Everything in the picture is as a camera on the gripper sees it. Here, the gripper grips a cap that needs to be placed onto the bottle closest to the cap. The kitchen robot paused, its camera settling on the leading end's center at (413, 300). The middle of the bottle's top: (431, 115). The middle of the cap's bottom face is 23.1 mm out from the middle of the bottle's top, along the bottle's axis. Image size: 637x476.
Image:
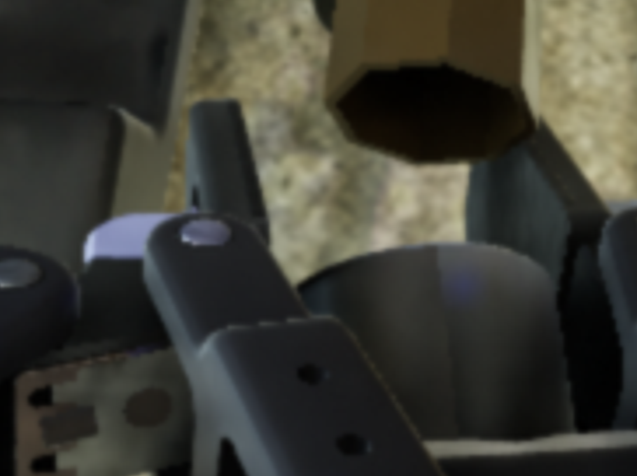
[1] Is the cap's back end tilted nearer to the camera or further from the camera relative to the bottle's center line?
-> nearer

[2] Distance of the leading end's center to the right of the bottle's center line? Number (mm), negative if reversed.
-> 0.0

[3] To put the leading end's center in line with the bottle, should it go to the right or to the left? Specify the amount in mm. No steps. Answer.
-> 0.0 mm
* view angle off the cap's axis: 66.6 degrees
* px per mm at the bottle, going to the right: 8.5
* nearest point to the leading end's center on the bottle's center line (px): (413, 300)
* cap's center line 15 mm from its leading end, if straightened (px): (396, 432)
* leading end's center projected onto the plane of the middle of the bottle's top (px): (431, 116)
